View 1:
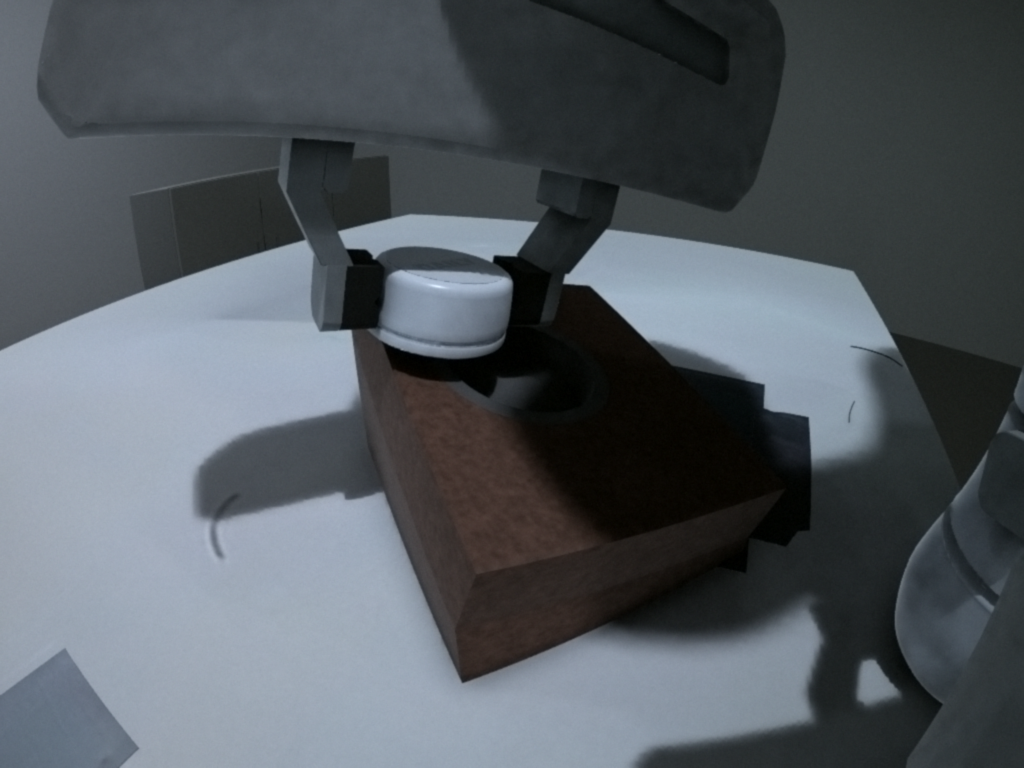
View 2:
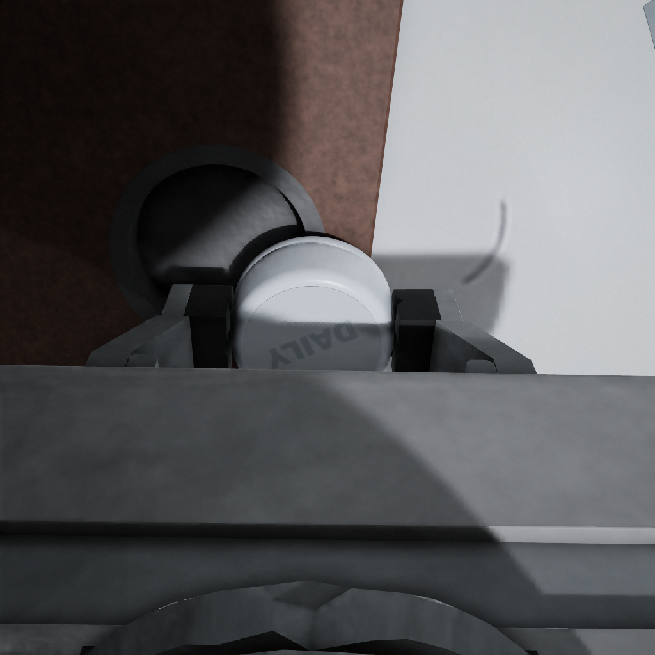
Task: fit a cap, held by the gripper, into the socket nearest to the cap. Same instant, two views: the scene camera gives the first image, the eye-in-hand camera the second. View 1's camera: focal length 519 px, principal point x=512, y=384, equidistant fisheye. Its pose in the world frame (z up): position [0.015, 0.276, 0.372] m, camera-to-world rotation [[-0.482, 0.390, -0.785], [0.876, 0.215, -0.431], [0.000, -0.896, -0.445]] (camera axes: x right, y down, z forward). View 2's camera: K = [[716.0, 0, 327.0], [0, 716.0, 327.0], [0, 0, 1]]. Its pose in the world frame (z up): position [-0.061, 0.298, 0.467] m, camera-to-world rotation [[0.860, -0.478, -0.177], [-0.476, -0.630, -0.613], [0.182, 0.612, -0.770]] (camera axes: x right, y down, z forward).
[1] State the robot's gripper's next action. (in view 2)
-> Tilt the cap's tail end 8° toward the viewer, pivoting on its leading end. Move the cap 25 mm to the left and 9 mm toward the viewer. Then guide it straight in.
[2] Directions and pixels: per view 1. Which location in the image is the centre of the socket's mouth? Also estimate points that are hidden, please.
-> x=520, y=361
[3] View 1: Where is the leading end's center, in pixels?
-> x=434, y=327
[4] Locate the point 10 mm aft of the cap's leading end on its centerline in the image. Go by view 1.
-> x=439, y=293
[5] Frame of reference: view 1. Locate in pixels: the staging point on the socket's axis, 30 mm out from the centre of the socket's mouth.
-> x=550, y=269
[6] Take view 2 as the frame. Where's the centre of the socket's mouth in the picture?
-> x=219, y=254
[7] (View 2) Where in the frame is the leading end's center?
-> x=312, y=307
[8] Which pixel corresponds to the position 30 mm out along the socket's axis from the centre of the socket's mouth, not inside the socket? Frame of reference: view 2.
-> x=204, y=298
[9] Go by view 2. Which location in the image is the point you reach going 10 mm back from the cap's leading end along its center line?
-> x=312, y=328
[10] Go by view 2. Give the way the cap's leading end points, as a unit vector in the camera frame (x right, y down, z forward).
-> [-0.01, -0.52, 0.86]
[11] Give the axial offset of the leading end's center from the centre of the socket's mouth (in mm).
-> 5 mm
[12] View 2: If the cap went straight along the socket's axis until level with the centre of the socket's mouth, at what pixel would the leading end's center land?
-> x=312, y=299
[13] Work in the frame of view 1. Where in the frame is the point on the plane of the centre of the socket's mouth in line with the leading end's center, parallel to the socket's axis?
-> x=430, y=343
